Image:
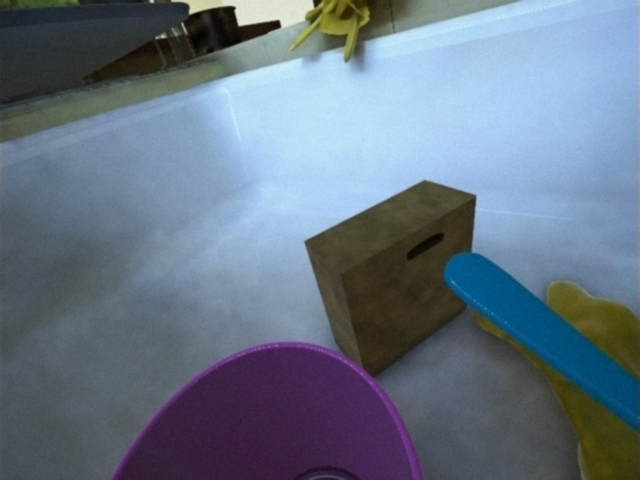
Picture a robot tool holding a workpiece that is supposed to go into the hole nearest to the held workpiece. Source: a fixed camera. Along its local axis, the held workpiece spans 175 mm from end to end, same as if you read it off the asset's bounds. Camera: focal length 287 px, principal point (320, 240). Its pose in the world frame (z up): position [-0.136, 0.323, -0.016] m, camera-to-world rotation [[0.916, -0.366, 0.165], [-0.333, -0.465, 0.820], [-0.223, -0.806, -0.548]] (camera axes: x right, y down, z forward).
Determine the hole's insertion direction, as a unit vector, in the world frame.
[-0.17, 0.98, 0.00]
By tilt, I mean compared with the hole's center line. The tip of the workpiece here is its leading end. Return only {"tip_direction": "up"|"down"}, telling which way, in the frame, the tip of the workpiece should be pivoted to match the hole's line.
{"tip_direction": "down"}
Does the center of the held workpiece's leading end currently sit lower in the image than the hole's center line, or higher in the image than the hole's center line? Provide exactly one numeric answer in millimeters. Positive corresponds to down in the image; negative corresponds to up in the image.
-0.1
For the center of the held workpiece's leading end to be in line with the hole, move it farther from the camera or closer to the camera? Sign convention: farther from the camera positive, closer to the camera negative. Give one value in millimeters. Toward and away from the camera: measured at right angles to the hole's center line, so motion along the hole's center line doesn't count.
0.4
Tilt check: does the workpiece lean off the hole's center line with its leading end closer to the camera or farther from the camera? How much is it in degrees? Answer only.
Closer, 14.3°
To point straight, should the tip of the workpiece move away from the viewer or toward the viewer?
away
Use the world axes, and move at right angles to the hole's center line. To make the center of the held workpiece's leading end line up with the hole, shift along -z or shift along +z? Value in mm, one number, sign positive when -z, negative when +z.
0.4
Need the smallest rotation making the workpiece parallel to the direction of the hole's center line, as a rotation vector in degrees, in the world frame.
[-17, -3, -2]
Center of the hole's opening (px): (425, 245)
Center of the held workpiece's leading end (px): (451, 258)
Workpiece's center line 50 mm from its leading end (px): (573, 352)
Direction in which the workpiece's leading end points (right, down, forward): [-0.56, -0.60, 0.57]
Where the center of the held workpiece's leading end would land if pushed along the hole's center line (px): (425, 244)
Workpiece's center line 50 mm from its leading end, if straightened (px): (591, 332)
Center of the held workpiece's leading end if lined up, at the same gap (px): (452, 259)
